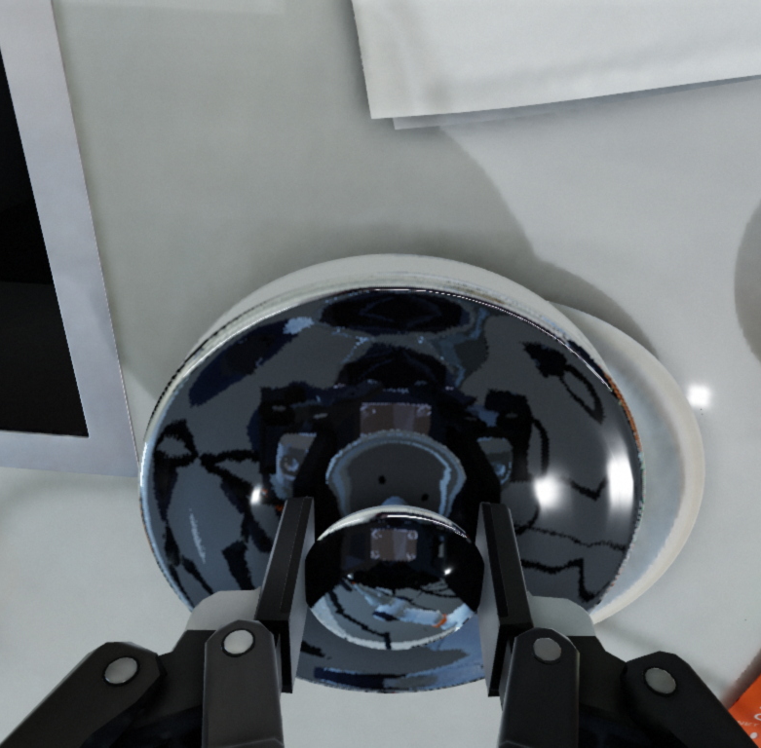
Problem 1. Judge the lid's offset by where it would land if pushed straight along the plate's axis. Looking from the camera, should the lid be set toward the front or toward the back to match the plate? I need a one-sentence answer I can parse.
It should be set toward the back.

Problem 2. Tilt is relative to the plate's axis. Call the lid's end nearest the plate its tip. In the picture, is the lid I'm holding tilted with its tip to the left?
Yes

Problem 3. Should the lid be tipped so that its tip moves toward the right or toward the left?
Its tip should move toward the right.

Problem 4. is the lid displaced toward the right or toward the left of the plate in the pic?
toward the left

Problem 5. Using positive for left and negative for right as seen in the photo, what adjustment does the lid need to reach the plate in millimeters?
-22.8 mm

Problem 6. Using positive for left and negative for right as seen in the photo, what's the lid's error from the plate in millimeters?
+22.8 mm

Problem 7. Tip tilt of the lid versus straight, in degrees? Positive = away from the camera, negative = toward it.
+4°

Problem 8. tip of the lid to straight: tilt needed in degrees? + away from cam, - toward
-4°
